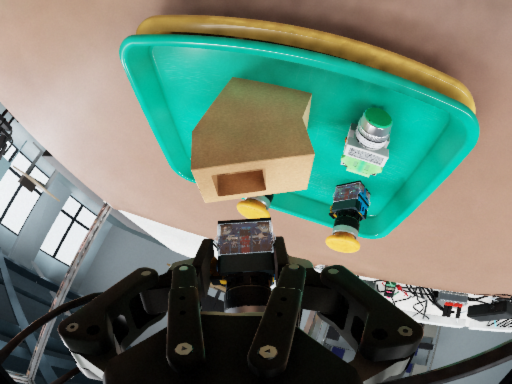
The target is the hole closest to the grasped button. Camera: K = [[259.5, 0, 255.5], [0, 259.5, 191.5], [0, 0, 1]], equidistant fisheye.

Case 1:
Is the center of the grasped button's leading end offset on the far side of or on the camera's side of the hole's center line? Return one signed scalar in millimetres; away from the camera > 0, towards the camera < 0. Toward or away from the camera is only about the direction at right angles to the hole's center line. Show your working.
Leading end at [245, 230], hole at [240, 183]
Gap along the axis ≈ 38.1 mm
Pushed straight in, it lands at [240, 184]
Its miss has a component of 1.1 px away from the camera
Scale that way ≈ 0.72 px/mm
Offset = 1.1 / 0.72 = 1.5 mm
So: 1.5
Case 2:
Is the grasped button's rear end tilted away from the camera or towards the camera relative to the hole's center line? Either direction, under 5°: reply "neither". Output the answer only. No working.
towards
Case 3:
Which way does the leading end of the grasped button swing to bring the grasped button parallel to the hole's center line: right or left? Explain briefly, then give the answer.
Leading end at [245, 230]
50 mm back along its center line: [249, 300]
If it were straight, that would be at [254, 302]
The difference has a component of 5.5 px left
At about 1.64 px/mm, that's 5.5 / 1.64 = 3.4 mm
Its rear end leans asin(3.4 / 50) = 4° that way, so its leading end points right
So: left
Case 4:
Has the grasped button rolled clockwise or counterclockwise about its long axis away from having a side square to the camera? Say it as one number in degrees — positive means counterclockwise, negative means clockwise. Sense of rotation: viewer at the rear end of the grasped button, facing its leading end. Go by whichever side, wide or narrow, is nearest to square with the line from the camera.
3
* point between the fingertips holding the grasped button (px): [243, 250]
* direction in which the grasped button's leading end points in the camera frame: [-0.06, -0.77, 0.64]
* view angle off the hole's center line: 57°
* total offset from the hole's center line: 1.5 mm
